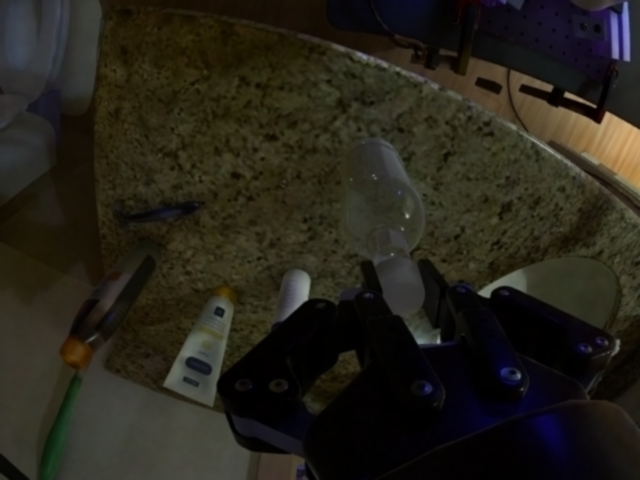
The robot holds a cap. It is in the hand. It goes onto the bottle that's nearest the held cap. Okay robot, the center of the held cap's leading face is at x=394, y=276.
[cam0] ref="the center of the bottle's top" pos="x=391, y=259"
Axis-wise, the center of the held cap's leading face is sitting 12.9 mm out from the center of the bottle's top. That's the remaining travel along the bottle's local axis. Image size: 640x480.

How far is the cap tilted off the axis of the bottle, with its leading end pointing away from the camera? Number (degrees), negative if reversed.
-1

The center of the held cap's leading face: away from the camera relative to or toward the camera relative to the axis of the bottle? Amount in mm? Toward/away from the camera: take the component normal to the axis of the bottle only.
away, 2.0 mm

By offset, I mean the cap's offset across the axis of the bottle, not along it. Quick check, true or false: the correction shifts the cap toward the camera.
True

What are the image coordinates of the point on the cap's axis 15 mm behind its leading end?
x=398, y=296

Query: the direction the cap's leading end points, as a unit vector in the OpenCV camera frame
[0.03, -0.57, 0.82]

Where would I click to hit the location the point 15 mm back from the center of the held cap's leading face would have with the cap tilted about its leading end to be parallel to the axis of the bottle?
x=398, y=295
